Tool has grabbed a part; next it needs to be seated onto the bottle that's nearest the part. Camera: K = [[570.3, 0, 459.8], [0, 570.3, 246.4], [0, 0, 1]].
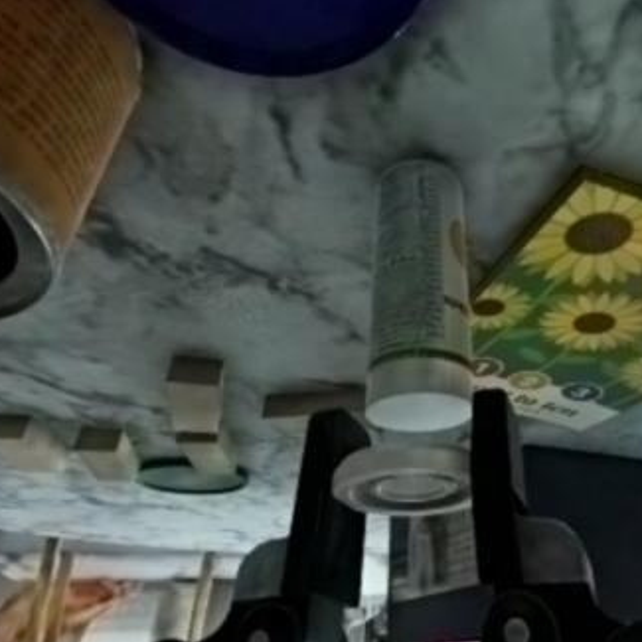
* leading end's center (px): [412, 467]
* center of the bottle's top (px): [420, 414]
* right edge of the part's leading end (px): [484, 465]
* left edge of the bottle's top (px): [364, 415]
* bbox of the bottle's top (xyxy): [364, 393, 475, 432]
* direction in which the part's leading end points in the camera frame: [-0.04, -0.77, 0.64]
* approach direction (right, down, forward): [-0.04, -0.80, 0.59]
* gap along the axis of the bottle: 18.4 mm
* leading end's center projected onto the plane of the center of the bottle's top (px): [413, 387]
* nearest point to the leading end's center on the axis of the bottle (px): [420, 487]
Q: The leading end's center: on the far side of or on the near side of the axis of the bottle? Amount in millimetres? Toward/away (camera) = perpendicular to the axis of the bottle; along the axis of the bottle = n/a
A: near side, 17.8 mm
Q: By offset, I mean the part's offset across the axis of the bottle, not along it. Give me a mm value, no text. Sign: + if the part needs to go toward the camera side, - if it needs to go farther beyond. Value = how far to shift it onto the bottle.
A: -17.8
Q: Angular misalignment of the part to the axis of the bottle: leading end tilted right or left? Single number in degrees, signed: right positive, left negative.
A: 0.3
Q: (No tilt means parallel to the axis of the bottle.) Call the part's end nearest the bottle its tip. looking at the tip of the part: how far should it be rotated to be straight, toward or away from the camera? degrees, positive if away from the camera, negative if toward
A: -3.4°
